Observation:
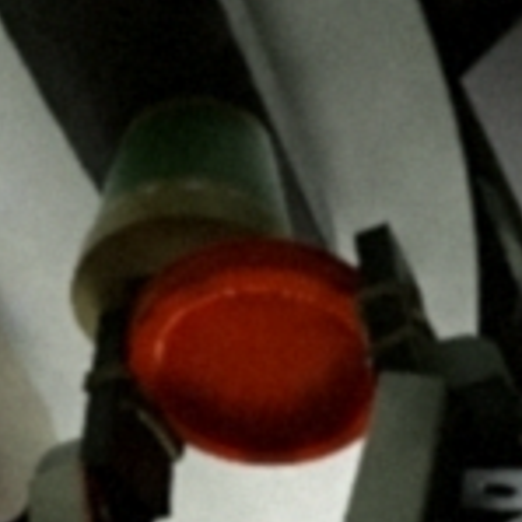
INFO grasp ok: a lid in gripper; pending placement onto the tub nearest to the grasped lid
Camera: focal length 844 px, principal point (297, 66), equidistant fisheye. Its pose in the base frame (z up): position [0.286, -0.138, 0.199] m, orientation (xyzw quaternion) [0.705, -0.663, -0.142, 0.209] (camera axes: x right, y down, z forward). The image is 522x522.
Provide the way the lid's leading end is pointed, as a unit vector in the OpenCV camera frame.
[0.03, -0.34, 0.94]

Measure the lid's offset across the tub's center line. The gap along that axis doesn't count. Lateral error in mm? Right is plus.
14 mm

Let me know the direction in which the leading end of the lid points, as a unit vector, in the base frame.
[-0.15, -0.12, -0.98]

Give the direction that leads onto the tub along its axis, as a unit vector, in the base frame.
[0.00, 0.00, -1.00]

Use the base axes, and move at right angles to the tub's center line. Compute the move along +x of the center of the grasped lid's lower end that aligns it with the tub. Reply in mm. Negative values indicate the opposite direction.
2

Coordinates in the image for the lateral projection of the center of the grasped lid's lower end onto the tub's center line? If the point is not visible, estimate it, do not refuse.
(187, 344)

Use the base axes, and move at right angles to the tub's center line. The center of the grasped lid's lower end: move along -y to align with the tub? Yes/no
No

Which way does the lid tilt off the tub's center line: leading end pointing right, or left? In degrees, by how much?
Right, 6.3 deg

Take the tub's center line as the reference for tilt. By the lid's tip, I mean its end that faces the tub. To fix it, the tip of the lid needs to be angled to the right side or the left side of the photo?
It needs to be angled to the left side.

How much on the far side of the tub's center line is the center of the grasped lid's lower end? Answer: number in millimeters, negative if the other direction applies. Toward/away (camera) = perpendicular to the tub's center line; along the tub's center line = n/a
2

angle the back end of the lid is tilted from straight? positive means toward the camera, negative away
+8.7°

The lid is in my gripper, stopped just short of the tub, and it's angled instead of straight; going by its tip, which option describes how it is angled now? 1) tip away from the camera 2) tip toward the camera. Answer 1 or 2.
1

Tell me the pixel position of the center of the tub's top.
(188, 307)

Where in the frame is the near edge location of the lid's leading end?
(269, 236)

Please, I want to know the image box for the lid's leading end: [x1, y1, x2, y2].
[128, 236, 403, 447]

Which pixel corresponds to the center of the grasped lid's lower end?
(265, 352)

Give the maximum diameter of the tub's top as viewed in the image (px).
237 px

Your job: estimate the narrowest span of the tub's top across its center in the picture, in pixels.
166 px

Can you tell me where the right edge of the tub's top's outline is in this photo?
(309, 306)

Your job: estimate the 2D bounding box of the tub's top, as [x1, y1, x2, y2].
[70, 216, 307, 382]

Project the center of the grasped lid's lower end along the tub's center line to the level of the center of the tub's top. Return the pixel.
(262, 315)

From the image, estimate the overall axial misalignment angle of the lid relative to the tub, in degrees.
10.7 deg
